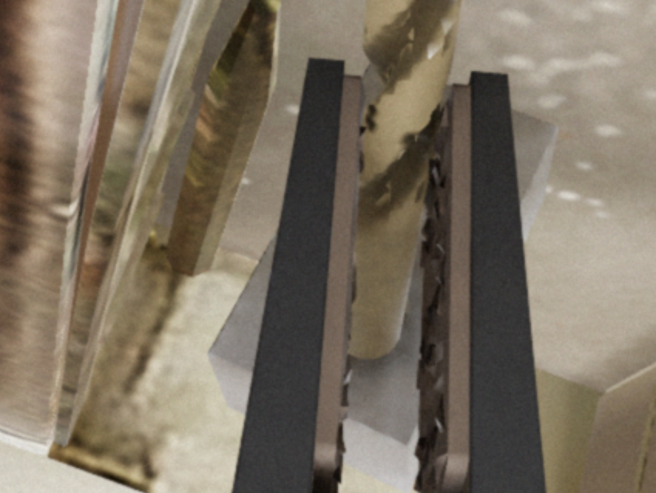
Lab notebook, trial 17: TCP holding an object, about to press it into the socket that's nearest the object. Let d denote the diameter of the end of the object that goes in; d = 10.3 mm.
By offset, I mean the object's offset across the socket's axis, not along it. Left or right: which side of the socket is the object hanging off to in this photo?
left
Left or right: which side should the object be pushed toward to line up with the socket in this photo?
right
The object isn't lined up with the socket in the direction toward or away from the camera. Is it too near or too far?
Too near
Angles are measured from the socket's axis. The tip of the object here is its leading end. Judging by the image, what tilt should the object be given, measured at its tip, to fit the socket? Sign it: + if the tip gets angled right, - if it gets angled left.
6°
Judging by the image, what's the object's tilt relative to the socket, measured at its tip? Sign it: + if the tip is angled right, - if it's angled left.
-6°
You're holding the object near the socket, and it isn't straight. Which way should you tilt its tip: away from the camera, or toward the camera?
away
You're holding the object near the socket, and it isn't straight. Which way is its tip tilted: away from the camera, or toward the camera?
toward
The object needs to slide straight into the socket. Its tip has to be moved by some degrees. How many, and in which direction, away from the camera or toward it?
6 degrees, away from the camera.
